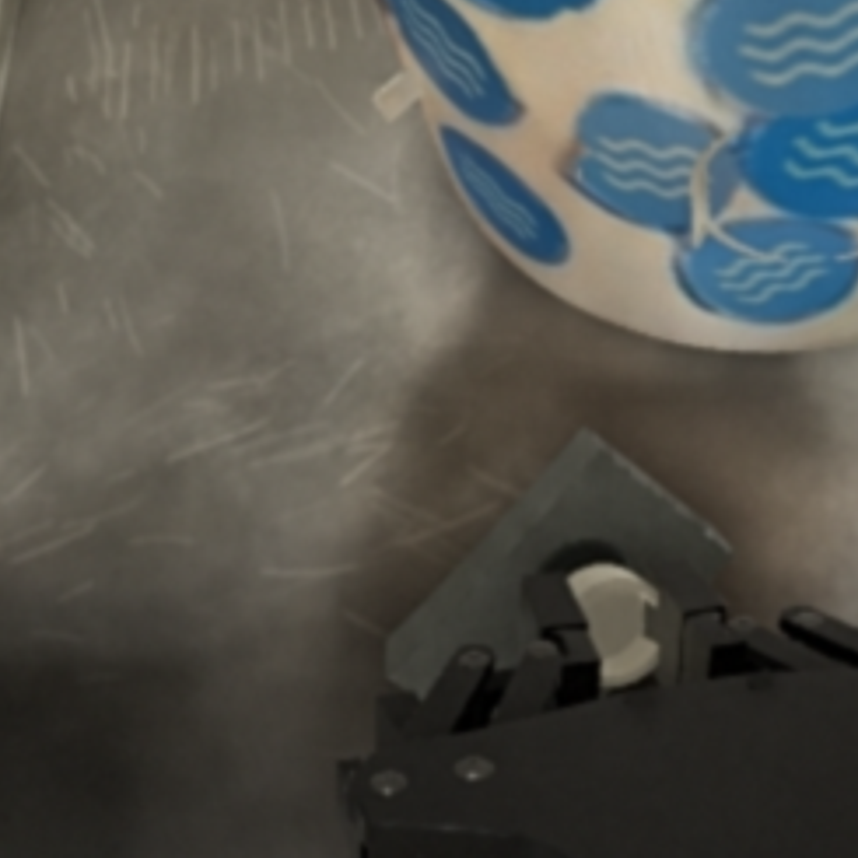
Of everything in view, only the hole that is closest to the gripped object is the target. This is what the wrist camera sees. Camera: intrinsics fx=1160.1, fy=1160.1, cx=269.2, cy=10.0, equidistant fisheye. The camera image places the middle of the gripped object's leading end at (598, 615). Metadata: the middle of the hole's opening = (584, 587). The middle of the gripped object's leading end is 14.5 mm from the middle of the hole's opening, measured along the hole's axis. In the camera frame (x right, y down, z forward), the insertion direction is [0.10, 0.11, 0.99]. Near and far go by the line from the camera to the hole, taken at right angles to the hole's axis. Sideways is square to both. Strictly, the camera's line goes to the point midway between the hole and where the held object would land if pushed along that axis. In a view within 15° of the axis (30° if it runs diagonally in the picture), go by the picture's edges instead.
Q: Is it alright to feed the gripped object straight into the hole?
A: No. Tilt the gripped object's back end 7 deg left and 9 deg to the far side, pivoting on its leading end. Then guide it straight in.
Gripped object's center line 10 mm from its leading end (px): (611, 627)
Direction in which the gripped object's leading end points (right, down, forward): [0.05, 0.30, 0.95]
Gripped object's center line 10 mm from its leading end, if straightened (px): (608, 637)
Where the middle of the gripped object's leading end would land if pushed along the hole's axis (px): (584, 585)
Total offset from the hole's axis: 0 mm
